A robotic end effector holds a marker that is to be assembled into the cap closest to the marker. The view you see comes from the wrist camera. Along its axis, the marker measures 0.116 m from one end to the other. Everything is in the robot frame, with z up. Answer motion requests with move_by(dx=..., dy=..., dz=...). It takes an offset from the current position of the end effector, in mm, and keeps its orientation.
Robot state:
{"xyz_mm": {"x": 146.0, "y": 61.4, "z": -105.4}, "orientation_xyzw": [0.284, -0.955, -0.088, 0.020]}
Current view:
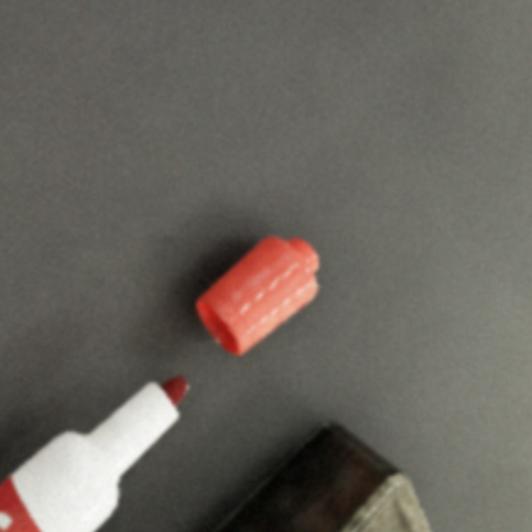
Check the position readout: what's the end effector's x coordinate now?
146.0 mm
